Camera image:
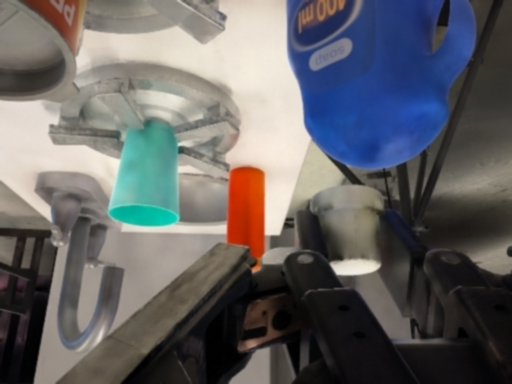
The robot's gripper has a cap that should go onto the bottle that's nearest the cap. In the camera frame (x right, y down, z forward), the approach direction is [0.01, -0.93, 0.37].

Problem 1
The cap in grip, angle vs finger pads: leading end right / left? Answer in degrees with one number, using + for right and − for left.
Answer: 1
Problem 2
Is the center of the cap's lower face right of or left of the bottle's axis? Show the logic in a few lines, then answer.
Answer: Leading end at (345, 200), bottle at (383, 162)
Gap along the axis ≈ 15.9 mm
Pushed straight on, it lands at (343, 159)
Its miss has a component of 40.0 px left
Scale that way ≈ 2.77 px/mm
Offset = 40.0 / 2.77 = 14.4 mm
Final answer: Left
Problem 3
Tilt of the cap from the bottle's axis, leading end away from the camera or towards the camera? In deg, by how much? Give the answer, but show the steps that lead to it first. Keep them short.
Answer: Leading end at (345, 200)
20 mm back along its center line: (350, 254)
If it were straight, that would be at (349, 255)
The difference has a component of 1.0 px towards the camera
At about 0.73 px/mm, that's 1.0 / 0.73 = 1.4 mm
Its tail end leans asin(1.4 / 20) = 4° that way, so its leading end points away from the camera
Final answer: Away, 4°
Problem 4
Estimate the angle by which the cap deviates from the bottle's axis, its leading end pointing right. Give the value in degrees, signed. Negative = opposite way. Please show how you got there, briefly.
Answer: Leading end at (345, 200)
20 mm back along its center line: (350, 254)
If it were straight, that would be at (349, 255)
The difference has a component of 1.2 px right
At about 3.01 px/mm, that's 1.2 / 3.01 = 0.4 mm
Its tail end leans asin(0.4 / 20) = 1° that way, so its leading end points left
Final answer: -1
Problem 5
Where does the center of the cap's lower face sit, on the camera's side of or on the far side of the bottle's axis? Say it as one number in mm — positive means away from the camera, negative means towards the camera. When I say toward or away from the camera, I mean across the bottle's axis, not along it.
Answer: -5.9
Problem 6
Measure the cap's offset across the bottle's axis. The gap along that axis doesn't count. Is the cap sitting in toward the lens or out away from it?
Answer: in
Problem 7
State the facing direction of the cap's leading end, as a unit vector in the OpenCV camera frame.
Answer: [0.01, -0.90, 0.43]
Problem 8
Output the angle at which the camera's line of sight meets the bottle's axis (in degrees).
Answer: 66°
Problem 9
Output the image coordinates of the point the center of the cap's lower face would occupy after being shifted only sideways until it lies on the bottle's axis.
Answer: (387, 202)
